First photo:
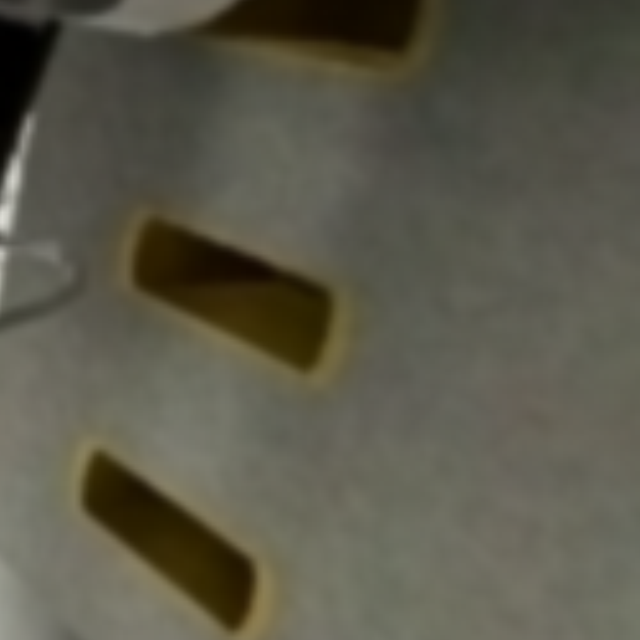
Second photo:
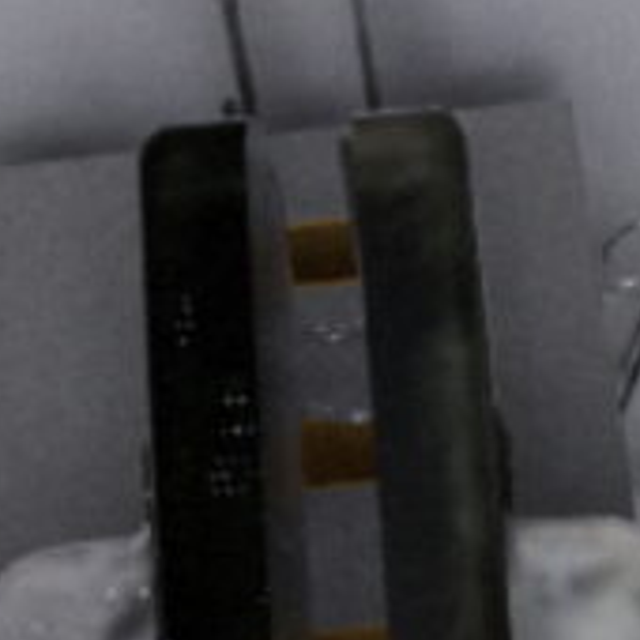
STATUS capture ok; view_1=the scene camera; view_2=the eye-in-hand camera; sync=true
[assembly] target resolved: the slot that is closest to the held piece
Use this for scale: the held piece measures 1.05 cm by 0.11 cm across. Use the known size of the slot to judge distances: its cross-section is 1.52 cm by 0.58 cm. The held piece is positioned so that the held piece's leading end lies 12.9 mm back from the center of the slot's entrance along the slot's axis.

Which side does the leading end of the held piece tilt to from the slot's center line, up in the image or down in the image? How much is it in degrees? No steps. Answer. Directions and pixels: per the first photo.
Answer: Up, 14 degrees

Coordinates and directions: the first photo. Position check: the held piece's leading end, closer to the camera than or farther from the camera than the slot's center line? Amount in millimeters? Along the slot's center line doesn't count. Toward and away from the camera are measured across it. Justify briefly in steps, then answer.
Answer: The first photo: leading end at [68, 251], slot at [222, 287]
The second photo: leading end at [361, 421], slot at [368, 447]
Let g be the gap along the axis, d the offset away from the first photo's camera, and s the offset downward in the first photo
s ≈ -2.7 mm
In the first photo it looks 8.1 mm out along the axis: 0.66 g + 0.75 d + 0.02 s = 8.1
In the second photo it looks 0.1 mm across the axis (right is positive): 0.98 d - 0.22 s = 0.1
Solving: g = 12.9 mm, d = -0.5 mm
So: Closer, 0.5 mm

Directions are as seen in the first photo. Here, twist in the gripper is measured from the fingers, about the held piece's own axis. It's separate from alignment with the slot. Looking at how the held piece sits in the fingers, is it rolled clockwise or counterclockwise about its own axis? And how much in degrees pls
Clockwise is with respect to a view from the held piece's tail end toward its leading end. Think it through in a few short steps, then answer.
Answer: Across its leading end, its midline runs from [68, 244] to [69, 259]
Square in the fingers, that would run from [68, 244] to [68, 259]
So it's rolled about 1° counterclockwise
So: Counterclockwise, 1 degree

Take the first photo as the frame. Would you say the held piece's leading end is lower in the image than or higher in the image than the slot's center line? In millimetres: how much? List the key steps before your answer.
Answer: Leading end at [68, 251], slot at [222, 287]
Gap along the axis ≈ 12.9 mm
Pushed straight in, it lands at [223, 246]
Its miss has a component of 40.3 px up in the image
Scale that way ≈ 15.04 px/mm
Offset = 40.3 / 15.04 = 2.7 mm
So: Higher, 2.7 mm

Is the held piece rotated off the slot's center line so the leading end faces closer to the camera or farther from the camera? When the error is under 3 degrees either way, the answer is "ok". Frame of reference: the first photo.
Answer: Closer
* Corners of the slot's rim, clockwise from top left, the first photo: [144, 210], [340, 291], [315, 379], [127, 283]
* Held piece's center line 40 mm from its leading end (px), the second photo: [292, 47]
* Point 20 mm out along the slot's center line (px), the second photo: [339, 356]
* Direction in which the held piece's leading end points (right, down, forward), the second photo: [0.09, 0.78, 0.62]
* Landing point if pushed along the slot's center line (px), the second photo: [378, 476]
